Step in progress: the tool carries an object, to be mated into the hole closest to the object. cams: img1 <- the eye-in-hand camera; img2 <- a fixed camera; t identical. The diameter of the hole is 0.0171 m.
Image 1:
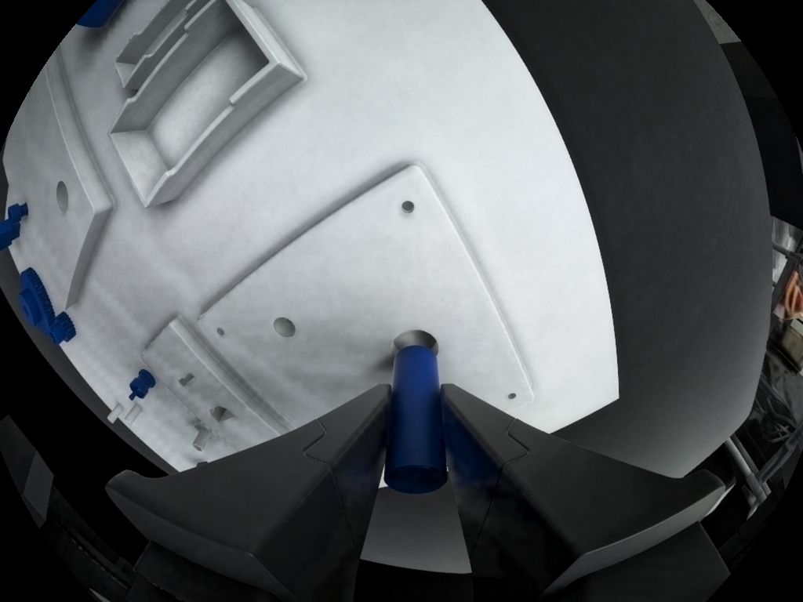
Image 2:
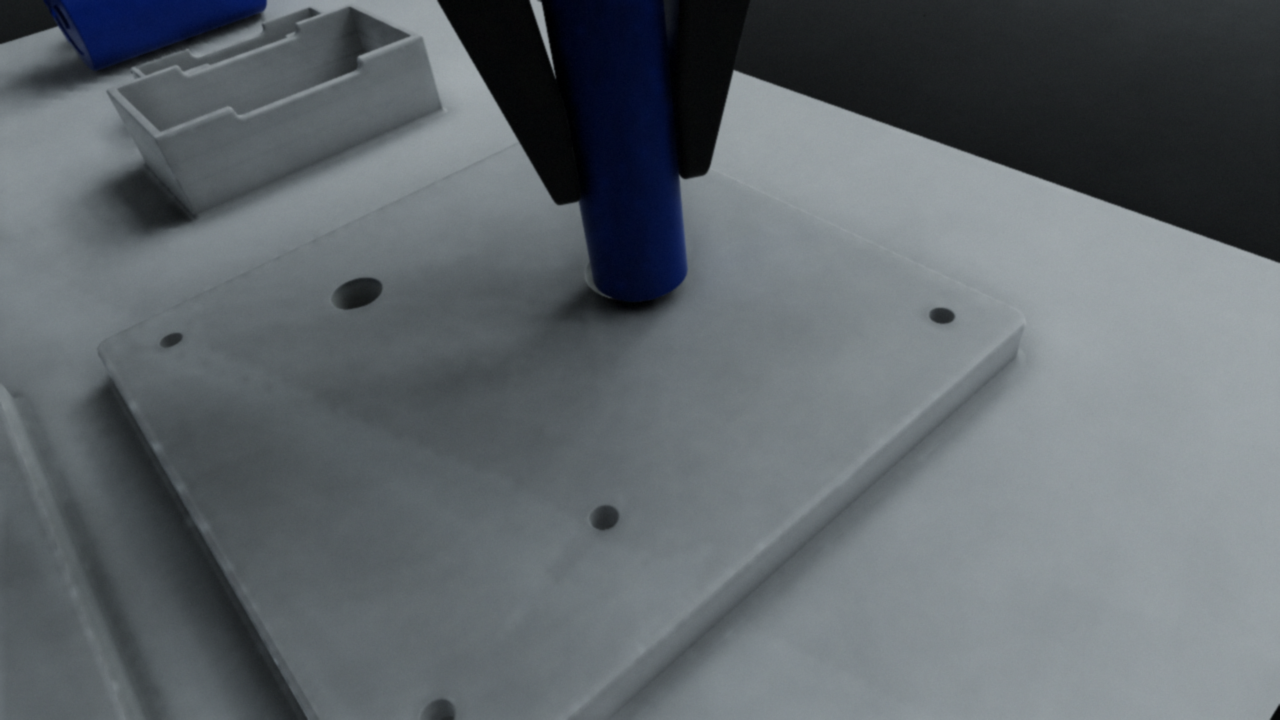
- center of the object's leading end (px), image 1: (415, 361)
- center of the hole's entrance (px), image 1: (414, 349)
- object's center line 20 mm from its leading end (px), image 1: (415, 401)
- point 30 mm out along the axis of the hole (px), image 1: (415, 412)
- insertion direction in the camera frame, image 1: [0.03, -0.47, 0.88]
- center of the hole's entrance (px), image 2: (634, 268)
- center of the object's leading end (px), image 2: (640, 273)
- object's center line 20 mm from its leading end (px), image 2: (625, 168)
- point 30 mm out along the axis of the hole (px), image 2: (613, 106)
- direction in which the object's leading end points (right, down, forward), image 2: [0.11, 0.74, 0.66]
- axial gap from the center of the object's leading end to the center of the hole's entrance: 1.8 mm
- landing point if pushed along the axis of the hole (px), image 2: (641, 282)
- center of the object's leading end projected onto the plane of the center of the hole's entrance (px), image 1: (415, 358)
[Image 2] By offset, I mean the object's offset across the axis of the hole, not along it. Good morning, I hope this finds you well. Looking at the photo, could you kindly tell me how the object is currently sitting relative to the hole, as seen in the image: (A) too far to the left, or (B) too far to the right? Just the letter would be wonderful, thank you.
B
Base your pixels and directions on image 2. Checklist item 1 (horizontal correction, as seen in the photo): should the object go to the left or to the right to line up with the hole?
Left
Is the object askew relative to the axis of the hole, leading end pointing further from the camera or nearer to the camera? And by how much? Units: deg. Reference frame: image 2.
1° nearer
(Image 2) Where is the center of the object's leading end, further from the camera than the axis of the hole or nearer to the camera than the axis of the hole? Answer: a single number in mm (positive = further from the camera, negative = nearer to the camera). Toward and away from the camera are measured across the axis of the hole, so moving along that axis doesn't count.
-4.3
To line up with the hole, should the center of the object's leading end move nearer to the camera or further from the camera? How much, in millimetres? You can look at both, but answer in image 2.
4.3 mm further
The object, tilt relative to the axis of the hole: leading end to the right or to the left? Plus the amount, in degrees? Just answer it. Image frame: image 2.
1° right
